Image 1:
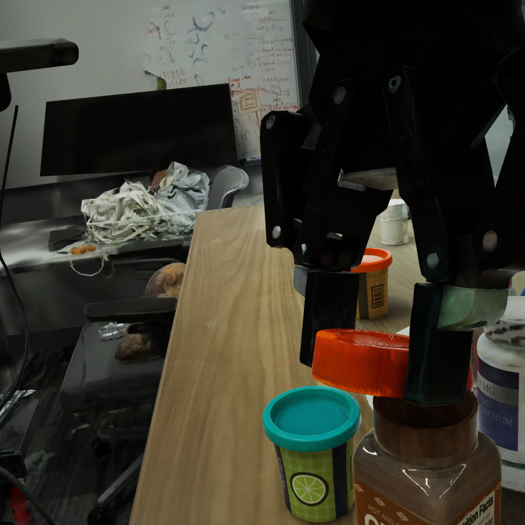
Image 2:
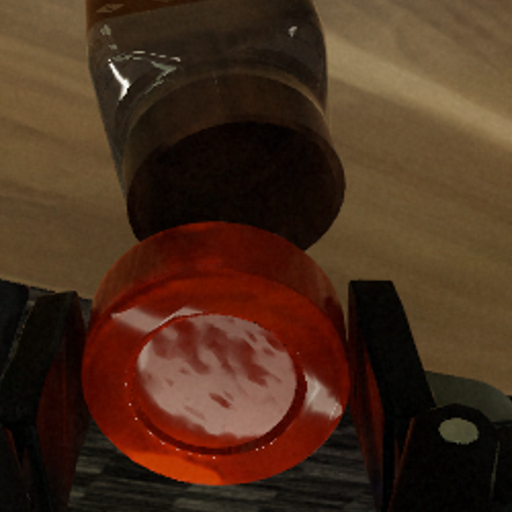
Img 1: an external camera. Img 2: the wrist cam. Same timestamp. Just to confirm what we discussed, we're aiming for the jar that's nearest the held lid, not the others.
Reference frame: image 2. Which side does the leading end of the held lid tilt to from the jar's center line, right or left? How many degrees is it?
right, 5.8°
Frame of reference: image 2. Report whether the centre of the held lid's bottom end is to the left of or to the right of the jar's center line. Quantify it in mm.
left, 7.9 mm
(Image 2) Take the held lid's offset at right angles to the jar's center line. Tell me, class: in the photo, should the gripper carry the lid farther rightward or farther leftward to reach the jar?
It should carry it farther rightward.
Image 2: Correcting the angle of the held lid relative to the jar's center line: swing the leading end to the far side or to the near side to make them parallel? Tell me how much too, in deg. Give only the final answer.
near side, 20.1°
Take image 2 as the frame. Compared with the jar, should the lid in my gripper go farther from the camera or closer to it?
It should go closer to the camera.
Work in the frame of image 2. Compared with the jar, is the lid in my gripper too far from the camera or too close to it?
It's too far from the camera.
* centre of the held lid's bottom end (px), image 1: (373, 381)
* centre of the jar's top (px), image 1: (424, 400)
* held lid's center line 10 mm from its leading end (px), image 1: (376, 352)
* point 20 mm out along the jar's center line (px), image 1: (422, 351)
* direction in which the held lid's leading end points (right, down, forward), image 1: [-0.09, 1.00, 0.02]
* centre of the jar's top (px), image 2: (238, 201)
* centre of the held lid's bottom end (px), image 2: (217, 335)
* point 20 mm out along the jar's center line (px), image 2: (258, 290)
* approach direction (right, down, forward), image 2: [-0.14, -0.78, 0.61]
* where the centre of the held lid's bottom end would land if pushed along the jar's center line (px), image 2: (207, 279)
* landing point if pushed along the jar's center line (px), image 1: (375, 413)
